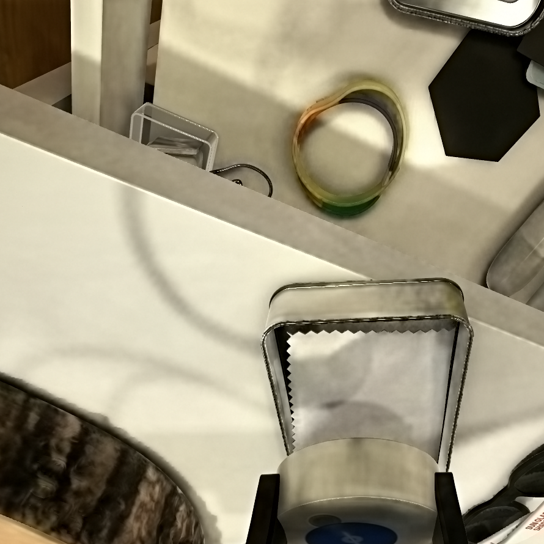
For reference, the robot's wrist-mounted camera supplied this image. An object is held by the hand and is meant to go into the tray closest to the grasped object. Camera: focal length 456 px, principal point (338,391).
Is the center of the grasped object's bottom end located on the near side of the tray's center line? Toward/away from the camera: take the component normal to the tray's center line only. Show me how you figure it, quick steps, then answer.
Leading end at (357,479), tray at (368,448)
Gap along the axis ≈ 43.3 mm
Pushed straight in, it lands at (357,390)
Its miss has a component of 58.2 px to the near side
Scale that way ≈ 1.47 px/mm
Offset = 58.2 / 1.47 = 39.6 mm
Answer: Yes
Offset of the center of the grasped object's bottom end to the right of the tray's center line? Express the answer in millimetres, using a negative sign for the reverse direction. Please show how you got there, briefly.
Leading end at (357,479), tray at (368,448)
Gap along the axis ≈ 43.3 mm
Pushed straight in, it lands at (357,390)
Its miss has a component of 10.3 px left
Scale that way ≈ 2.26 px/mm
Offset = 10.3 / 2.26 = 4.6 mm
Answer: -4.6
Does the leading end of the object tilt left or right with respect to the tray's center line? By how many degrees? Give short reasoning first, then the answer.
Leading end at (357,479)
20 mm back along its center line: (358,535)
If it were straight, that would be at (357,532)
The difference has a component of 1.0 px right
At about 3.15 px/mm, that's 1.0 / 3.15 = 0.3 mm
Its tail end leans asin(0.3 / 20) = 1° that way, so its leading end points left
Answer: Left, 1°
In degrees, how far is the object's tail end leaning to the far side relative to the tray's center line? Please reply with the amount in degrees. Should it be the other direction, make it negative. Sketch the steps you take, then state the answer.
Leading end at (357,479)
20 mm back along its center line: (358,535)
If it were straight, that would be at (357,532)
The difference has a component of 3.3 px to the far side
At about 1.5 px/mm, that's 3.3 / 1.5 = 2.2 mm
Its tail end leans asin(2.2 / 20) = 6° that way, so its leading end points to the near side
Answer: +6
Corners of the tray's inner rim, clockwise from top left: (259,326), (474,318), (436,524), (305,525)
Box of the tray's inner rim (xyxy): [259, 318, 474, 525]
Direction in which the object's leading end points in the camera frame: [0.00, -0.79, 0.62]
